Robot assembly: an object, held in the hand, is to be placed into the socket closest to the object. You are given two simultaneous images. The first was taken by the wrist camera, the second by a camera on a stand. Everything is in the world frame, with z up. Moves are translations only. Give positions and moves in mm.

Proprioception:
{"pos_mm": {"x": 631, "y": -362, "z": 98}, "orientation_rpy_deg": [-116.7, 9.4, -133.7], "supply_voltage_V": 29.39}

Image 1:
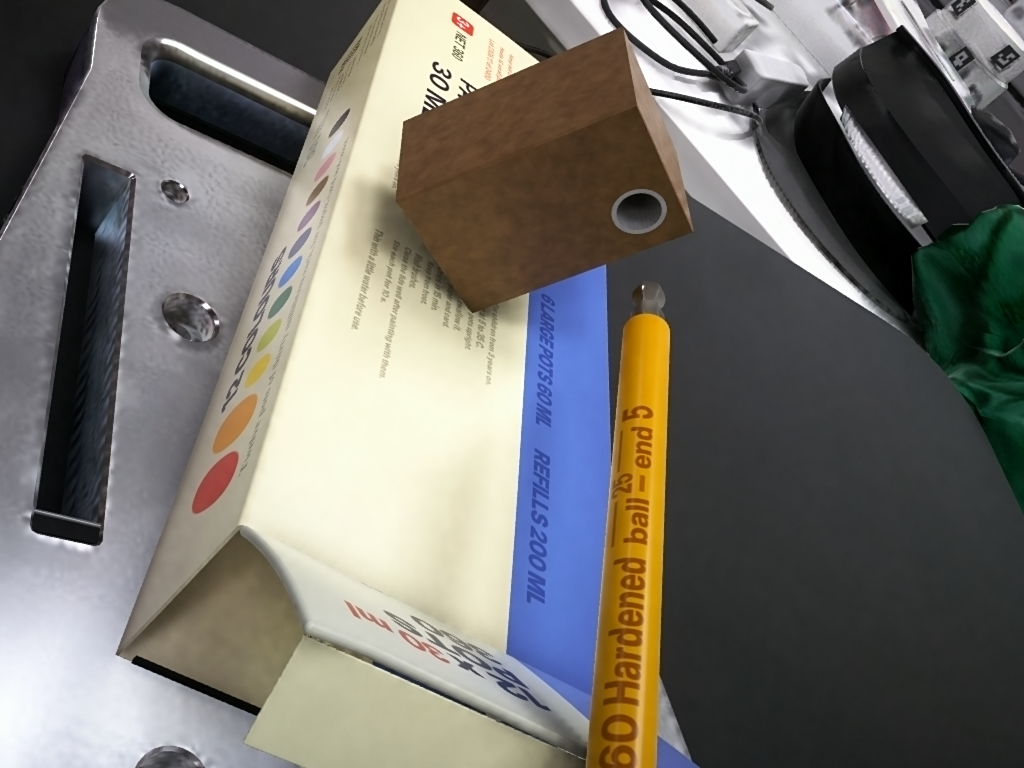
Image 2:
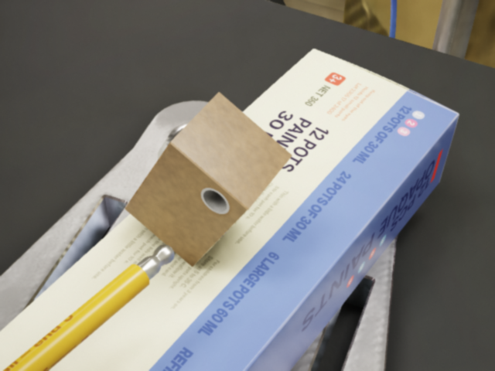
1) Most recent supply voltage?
29.39 V

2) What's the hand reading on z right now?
98 mm
